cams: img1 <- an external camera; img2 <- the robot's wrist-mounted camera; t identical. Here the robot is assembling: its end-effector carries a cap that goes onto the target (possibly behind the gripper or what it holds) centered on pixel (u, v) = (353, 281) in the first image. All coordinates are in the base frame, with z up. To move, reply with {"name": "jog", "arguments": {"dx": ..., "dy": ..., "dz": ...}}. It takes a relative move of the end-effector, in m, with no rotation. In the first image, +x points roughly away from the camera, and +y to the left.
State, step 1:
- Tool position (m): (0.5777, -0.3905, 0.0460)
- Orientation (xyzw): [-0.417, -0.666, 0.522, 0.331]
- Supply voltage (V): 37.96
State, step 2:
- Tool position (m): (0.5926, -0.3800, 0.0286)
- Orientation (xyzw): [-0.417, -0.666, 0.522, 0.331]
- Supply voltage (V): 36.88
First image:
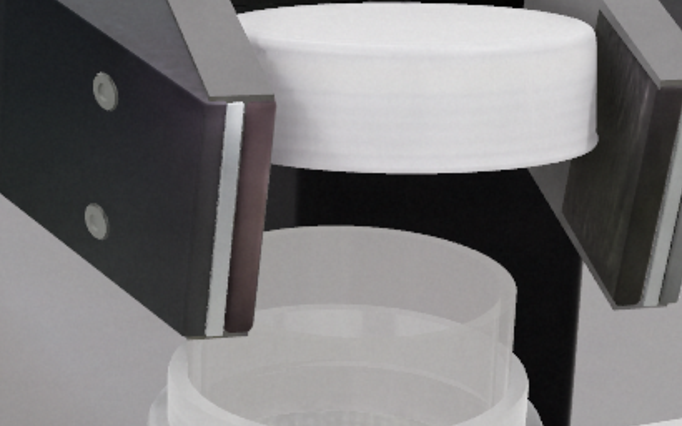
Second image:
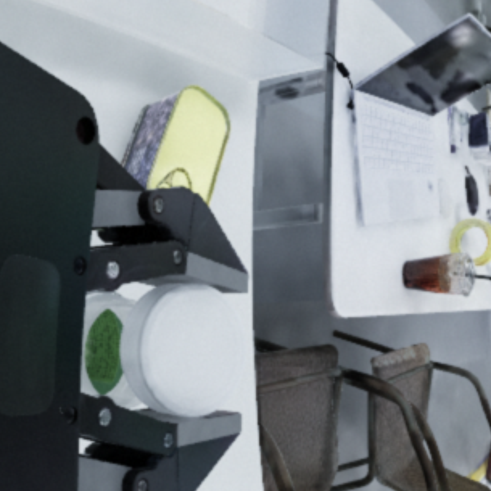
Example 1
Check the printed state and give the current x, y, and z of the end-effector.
(0.5926, -0.3800, 0.0286)

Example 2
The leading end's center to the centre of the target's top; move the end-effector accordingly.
{"name": "jog", "arguments": {"dx": 0.0047, "dy": 0.0053, "dz": -0.0177}}
